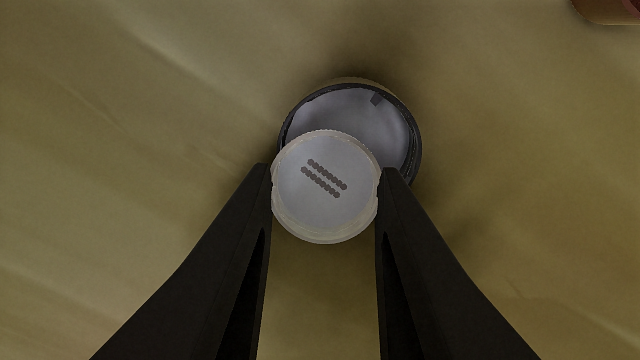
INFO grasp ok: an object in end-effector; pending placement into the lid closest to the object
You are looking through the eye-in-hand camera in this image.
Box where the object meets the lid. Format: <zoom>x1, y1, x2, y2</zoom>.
<zoom>140, 0, 500, 360</zoom>
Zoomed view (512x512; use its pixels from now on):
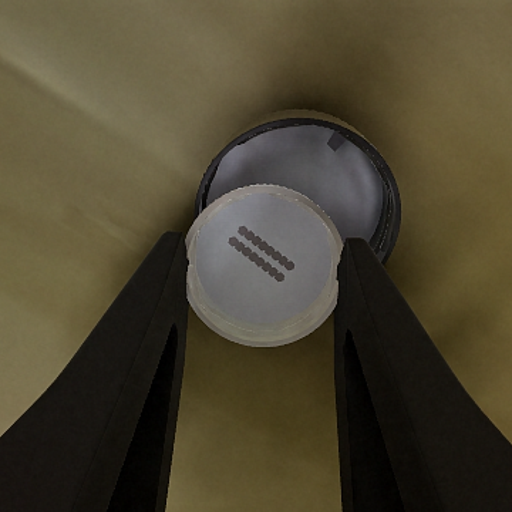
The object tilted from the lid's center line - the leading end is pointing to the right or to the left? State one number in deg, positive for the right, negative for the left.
-2
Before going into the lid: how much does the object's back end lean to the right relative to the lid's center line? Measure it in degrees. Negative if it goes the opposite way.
+2
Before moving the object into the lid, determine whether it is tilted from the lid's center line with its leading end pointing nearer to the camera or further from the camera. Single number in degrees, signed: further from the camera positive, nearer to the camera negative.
+14
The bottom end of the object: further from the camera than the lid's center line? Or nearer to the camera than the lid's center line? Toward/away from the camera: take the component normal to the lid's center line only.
further
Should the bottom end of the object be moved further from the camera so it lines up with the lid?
no
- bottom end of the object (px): (263, 257)
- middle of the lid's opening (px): (296, 224)
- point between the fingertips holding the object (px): (263, 254)
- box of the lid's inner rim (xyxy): [198, 123, 395, 307]
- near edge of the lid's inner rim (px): (296, 123)
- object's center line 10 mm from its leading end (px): (263, 268)
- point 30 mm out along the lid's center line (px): (303, 301)
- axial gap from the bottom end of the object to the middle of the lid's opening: 4.5 mm
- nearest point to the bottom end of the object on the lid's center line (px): (297, 233)
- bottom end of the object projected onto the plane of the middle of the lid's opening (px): (263, 248)
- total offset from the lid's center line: 8.8 mm
